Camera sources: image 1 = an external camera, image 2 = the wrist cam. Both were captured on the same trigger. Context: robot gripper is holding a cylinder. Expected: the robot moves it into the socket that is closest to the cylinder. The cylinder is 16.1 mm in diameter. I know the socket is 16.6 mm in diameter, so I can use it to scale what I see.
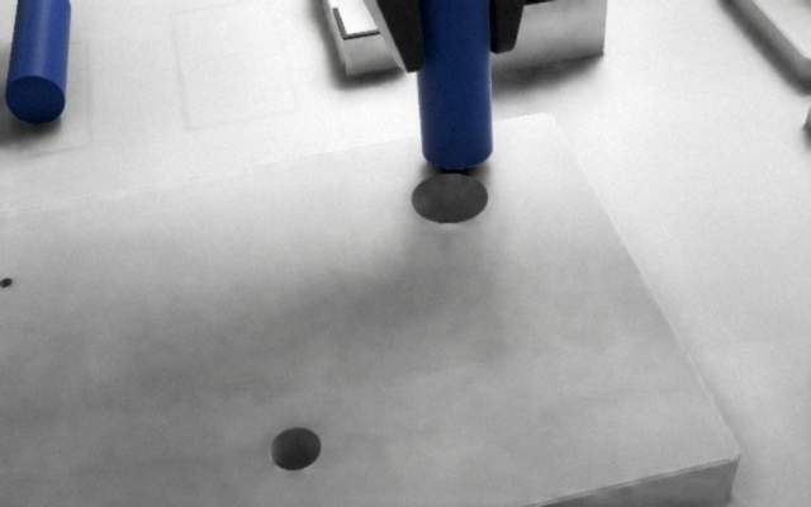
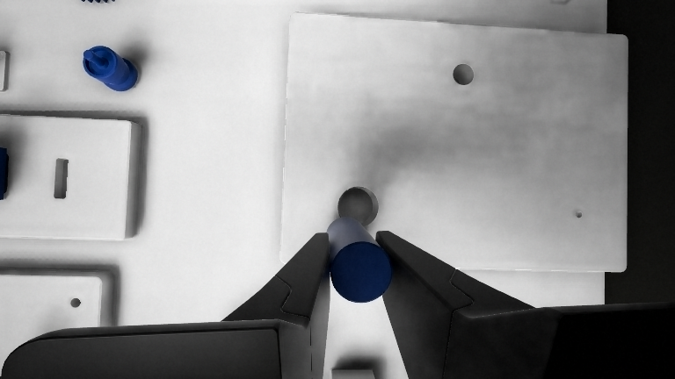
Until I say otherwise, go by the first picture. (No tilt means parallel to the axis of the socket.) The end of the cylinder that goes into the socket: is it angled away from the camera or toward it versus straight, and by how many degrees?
Toward the camera, 4°
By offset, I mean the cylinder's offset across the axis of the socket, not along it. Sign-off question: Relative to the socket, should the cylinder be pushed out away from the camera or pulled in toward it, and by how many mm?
In toward the camera, 13.1 mm
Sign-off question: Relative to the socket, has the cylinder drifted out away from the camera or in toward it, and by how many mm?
Out away from the camera, 13.1 mm
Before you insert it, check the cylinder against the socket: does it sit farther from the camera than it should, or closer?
Farther
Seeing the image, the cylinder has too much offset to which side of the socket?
The right
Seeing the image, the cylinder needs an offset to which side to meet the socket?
The left
